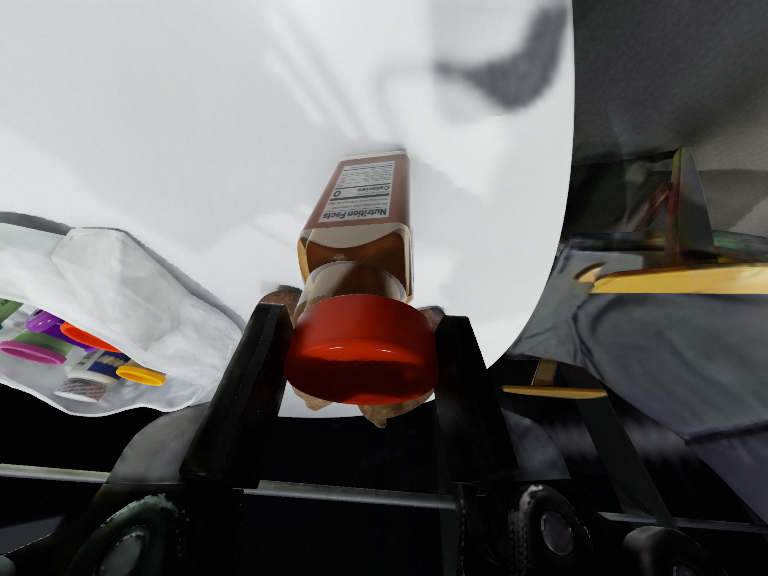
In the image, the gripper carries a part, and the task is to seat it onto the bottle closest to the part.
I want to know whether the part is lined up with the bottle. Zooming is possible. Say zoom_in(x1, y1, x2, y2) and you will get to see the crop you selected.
zoom_in(220, 200, 500, 480)
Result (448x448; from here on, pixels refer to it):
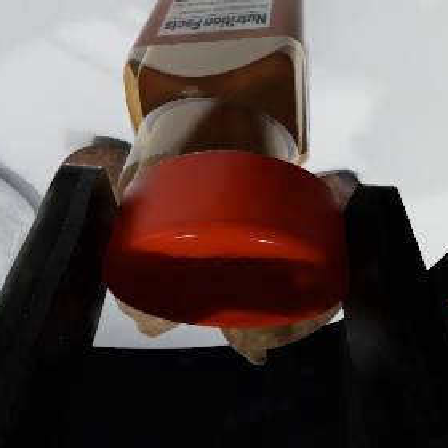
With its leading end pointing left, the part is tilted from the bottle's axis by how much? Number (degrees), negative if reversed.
+3
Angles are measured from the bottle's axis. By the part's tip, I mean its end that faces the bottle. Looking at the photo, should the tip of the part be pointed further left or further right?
It should be pointed further right.
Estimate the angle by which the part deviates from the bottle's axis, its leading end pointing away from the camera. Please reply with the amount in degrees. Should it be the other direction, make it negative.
+1
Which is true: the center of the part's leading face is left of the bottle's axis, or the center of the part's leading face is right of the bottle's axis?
right
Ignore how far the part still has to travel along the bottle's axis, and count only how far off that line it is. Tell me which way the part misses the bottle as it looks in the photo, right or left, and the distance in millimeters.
Right, 5.7 millimeters
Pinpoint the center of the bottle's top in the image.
(208, 209)
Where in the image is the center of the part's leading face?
(233, 220)
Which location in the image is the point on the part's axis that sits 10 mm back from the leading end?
(230, 267)
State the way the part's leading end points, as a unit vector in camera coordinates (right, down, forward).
[0.01, -0.74, 0.67]
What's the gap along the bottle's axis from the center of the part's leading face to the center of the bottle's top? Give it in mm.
2.8 mm
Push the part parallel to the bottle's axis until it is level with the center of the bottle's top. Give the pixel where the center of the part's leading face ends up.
(235, 208)
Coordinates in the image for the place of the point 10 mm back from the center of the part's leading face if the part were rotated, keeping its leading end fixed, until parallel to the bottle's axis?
(227, 267)
